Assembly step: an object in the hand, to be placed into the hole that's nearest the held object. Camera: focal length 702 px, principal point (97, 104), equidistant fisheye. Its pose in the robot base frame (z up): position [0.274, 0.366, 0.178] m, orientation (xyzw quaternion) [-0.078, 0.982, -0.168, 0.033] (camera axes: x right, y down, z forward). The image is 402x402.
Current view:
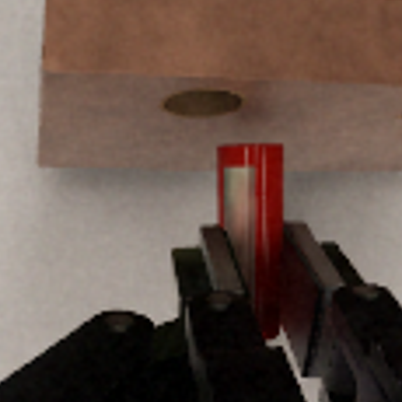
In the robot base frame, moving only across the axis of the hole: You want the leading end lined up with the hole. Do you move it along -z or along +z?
+z
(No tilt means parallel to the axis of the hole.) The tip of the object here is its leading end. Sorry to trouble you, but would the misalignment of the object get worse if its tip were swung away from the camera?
No
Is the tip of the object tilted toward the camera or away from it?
toward
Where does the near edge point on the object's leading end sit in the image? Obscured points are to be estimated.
(250, 144)
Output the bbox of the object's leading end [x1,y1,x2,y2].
[216, 143, 283, 145]
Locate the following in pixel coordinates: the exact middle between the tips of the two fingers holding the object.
(247, 259)
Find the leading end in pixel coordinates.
(249, 144)
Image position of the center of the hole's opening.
(203, 103)
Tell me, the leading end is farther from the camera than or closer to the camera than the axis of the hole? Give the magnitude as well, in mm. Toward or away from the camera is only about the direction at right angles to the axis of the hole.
Unclear from this view: somewhere between 2 mm farther and 13 mm farther. I'd look again from closer, or from another side.
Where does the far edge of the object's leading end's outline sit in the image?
(249, 145)
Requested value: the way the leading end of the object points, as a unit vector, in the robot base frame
[0.16, -0.95, 0.26]
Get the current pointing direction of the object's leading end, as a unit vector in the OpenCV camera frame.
[-0.01, -1.00, 0.08]
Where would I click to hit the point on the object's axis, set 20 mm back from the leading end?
(250, 228)
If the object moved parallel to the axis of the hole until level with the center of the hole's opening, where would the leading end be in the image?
(247, 116)
